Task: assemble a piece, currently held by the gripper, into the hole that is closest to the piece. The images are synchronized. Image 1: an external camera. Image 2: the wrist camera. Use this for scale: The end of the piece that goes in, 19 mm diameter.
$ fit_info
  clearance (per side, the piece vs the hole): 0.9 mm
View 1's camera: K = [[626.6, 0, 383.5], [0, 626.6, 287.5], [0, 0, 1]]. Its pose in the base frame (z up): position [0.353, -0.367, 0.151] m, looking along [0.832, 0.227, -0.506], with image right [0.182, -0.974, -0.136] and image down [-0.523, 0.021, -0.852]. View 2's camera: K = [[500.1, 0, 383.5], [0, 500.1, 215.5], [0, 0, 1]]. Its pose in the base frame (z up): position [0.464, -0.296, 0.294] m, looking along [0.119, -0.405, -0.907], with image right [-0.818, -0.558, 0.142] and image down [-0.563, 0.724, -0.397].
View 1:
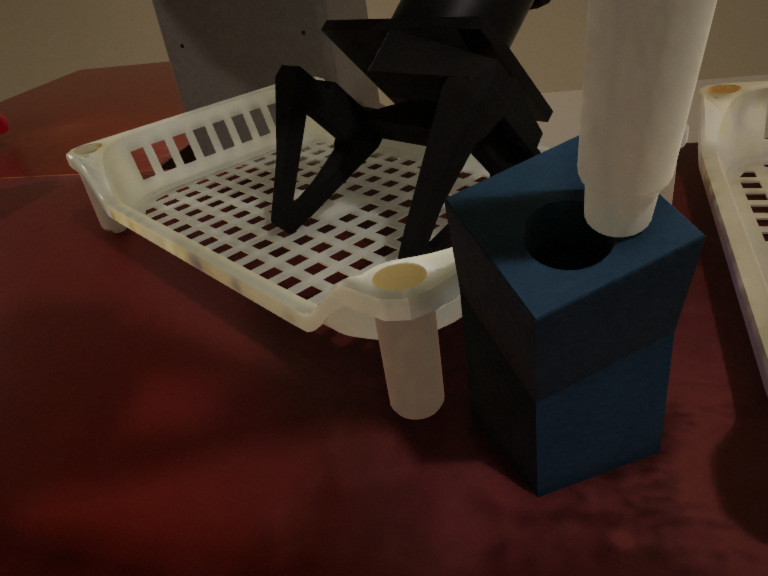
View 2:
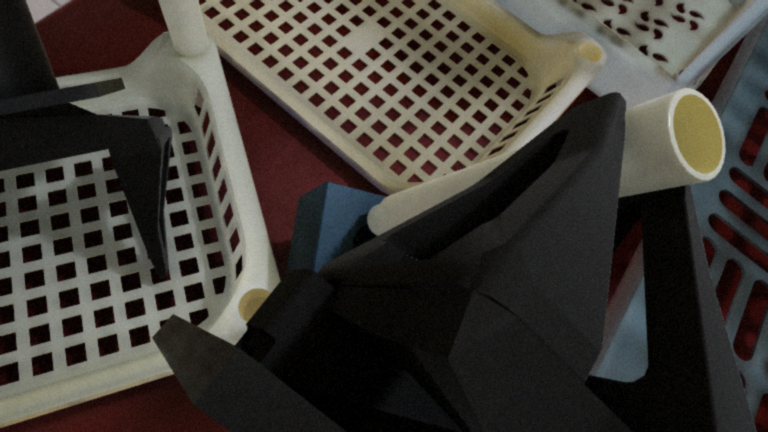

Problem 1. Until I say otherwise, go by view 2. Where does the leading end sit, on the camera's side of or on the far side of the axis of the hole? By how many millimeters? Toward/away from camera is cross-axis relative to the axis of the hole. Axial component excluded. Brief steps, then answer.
View 2: leading end at (381, 220), hole at (374, 245)
View 1: leading end at (617, 212), hole at (568, 233)
Let g be the gap along the axis, d the offset away from view 2's camera, and s the offset downward in view 2
s ≈ -10.3 mm
In view 2 it looks 5.7 mm out along the axis: 0.45 g + 0.89 d + 0.05 s = 5.7
In view 1 it looks 5.3 mm out along the axis: 0.64 g - 0.39 d - 0.66 s = 5.3
Solving: g = 1.5 mm, d = 6.2 mm
Answer: Far side, 6.2 mm
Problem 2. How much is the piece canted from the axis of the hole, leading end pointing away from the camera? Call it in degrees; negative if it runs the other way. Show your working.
If it were straight, the piece would be seen about 28° from end-on
It's seen about 29° from end-on
Its rear end leans 29 - 28 = 1° away from the camera, so its leading end points towards the camera
Answer: -1
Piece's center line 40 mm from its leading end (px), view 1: (641, 63)
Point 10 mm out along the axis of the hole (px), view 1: (569, 204)
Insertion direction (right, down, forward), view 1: [0.20, 0.57, 0.79]
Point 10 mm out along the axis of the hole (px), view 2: (384, 243)
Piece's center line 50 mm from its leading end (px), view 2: (444, 203)
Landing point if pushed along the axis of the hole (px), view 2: (380, 220)
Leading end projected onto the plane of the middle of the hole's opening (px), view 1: (617, 215)
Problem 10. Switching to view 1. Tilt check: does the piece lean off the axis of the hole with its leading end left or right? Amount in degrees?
0 degrees
